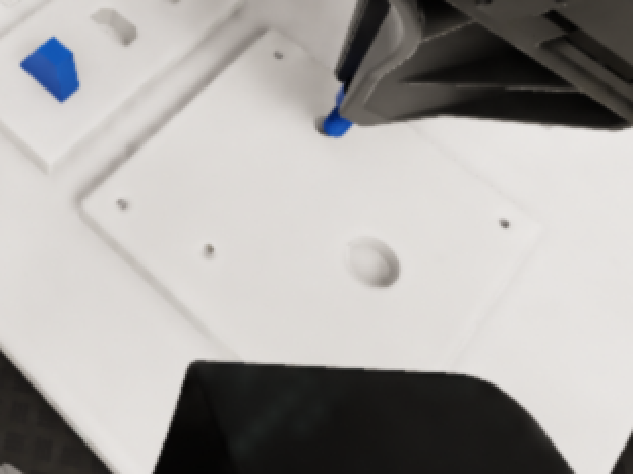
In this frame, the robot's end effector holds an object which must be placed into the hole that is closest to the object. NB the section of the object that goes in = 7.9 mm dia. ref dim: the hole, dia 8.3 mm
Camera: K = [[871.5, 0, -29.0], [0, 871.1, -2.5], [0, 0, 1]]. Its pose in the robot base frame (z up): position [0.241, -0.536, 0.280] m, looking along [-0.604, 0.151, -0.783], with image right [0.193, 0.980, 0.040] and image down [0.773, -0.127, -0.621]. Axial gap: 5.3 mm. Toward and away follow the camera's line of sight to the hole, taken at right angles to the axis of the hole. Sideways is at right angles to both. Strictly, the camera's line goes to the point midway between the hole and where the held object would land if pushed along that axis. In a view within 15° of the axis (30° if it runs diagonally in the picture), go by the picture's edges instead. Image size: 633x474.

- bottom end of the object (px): [333, 127]
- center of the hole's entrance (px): [326, 125]
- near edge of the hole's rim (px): [320, 133]
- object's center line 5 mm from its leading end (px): [338, 121]
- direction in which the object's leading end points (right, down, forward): [0.01, 0.54, 0.84]
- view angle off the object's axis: 32°
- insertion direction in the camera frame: [-0.04, 0.62, 0.78]
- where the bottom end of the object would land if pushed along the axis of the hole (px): [328, 135]
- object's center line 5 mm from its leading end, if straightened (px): [339, 120]

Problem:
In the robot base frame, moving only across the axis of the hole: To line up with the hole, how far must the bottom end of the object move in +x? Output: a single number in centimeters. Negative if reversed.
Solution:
-0.37

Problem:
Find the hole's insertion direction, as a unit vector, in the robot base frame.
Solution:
[0.00, 0.00, -1.00]

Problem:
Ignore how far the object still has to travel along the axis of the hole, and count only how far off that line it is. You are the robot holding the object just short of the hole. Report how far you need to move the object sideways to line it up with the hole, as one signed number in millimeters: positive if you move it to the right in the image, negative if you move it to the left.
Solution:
-2.4 mm

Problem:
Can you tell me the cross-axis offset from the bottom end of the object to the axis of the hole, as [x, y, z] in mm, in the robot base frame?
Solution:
[-3.7, 0.9, 0.0]

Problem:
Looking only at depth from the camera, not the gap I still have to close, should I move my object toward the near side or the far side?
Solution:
Toward the far side.

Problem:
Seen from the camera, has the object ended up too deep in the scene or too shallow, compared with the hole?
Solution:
Too shallow
